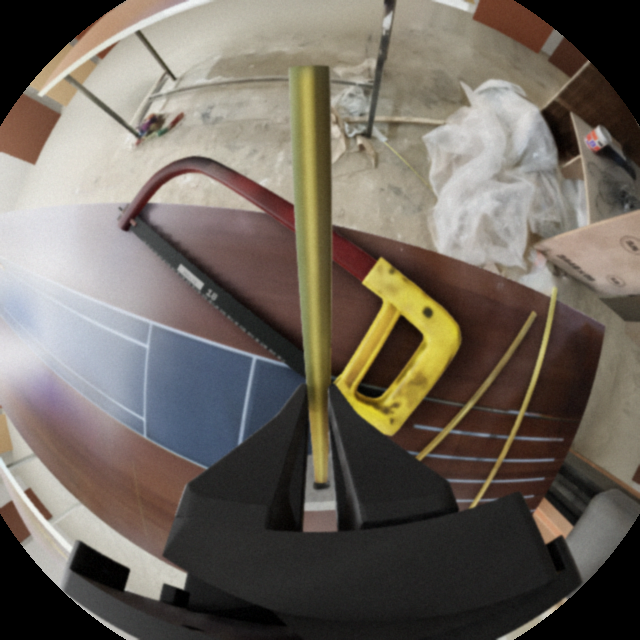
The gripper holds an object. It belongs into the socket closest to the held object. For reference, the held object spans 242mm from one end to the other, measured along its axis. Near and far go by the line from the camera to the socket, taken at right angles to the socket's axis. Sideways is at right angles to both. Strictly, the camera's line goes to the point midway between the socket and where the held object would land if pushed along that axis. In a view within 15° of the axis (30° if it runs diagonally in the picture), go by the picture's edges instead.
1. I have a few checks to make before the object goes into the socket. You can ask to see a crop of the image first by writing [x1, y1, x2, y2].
[270, 430, 370, 530]
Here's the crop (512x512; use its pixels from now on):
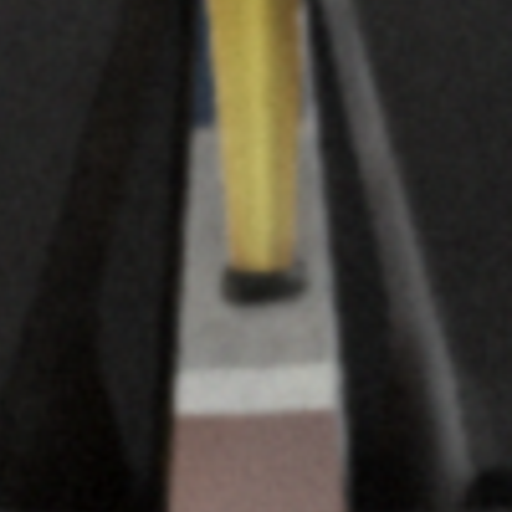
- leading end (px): (262, 257)
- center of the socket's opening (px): (265, 279)
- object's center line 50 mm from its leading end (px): (257, 145)
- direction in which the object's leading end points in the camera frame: [0.01, 0.80, 0.59]
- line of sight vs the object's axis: 18°
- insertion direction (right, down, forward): [0.23, 0.88, 0.41]
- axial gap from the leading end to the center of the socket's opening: 0.0136 m
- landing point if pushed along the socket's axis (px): (279, 293)
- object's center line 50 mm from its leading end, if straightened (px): (179, 88)
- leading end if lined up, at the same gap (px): (246, 243)
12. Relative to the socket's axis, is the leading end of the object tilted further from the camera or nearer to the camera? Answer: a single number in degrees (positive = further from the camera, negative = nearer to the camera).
+15
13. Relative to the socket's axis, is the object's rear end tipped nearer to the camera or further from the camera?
nearer
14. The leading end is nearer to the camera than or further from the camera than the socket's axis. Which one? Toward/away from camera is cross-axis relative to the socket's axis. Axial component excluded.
nearer
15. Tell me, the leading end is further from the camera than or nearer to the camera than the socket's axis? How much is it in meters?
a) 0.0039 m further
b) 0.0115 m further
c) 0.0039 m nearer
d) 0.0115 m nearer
c
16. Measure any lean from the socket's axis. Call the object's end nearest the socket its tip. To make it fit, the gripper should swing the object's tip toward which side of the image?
Right
